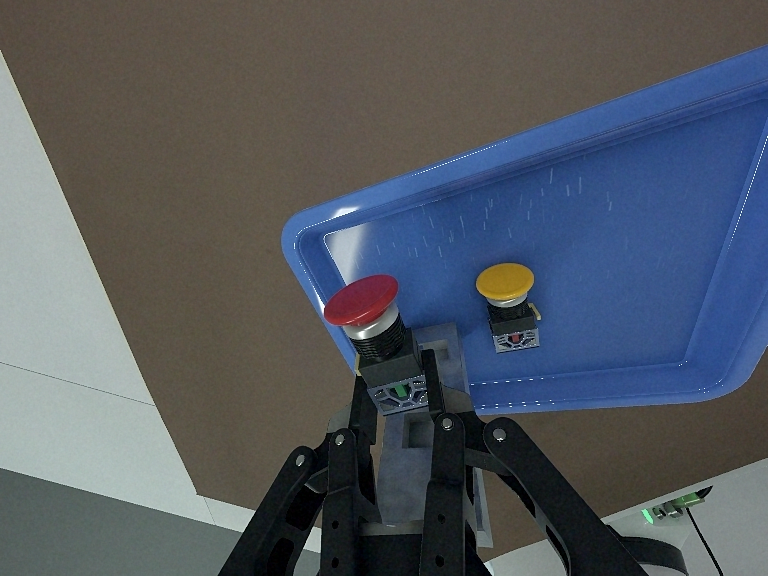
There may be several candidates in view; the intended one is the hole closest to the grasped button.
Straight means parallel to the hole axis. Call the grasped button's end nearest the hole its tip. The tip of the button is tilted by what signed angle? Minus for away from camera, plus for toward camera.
+3°

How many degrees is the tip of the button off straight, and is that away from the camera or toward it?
3°, toward the camera

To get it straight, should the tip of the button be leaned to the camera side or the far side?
Lean it 3° to the far side.

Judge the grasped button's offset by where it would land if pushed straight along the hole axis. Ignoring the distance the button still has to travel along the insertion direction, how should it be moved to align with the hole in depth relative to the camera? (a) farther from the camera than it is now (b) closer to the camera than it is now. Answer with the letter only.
b

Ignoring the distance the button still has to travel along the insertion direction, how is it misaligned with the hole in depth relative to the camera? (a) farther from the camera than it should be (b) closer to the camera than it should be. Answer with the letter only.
a

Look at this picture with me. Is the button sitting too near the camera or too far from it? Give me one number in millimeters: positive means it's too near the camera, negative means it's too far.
-2.8 mm

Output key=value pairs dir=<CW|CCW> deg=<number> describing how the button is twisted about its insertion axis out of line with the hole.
dir=CCW deg=8

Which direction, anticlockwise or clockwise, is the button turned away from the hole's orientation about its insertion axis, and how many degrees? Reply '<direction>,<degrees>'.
anticlockwise,8
